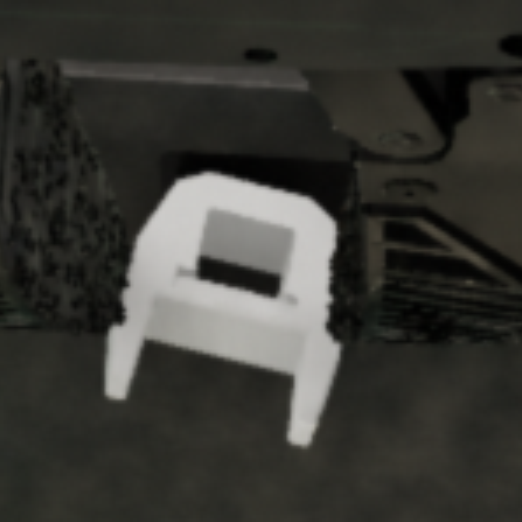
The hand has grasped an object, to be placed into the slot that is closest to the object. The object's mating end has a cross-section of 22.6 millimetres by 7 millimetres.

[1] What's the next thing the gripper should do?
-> Swing the object's tail end 7° to the near side, pivoting on its leading end. Roll it 15° counterclockwise, as seen from its tail end. Shift the object 2.4 mm right and 3.4 mm to the far side. Then push it straight in.
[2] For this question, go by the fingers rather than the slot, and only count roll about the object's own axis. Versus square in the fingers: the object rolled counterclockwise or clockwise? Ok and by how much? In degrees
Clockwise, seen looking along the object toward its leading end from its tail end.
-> clockwise, 14°
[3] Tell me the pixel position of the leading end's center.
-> (253, 205)
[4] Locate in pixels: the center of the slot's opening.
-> (280, 196)
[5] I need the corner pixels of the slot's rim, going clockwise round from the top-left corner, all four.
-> (159, 149), (399, 164), (400, 241), (162, 227)
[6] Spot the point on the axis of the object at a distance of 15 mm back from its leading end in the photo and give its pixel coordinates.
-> (233, 301)
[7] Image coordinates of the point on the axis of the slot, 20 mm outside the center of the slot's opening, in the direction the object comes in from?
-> (252, 303)
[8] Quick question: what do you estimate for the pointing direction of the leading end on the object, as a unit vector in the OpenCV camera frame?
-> [0.11, -0.67, 0.73]
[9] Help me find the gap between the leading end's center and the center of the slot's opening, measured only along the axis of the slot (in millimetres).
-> 7.8 mm
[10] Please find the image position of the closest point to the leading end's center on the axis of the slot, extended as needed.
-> (269, 237)
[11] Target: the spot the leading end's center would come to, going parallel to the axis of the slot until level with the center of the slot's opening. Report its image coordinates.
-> (264, 164)
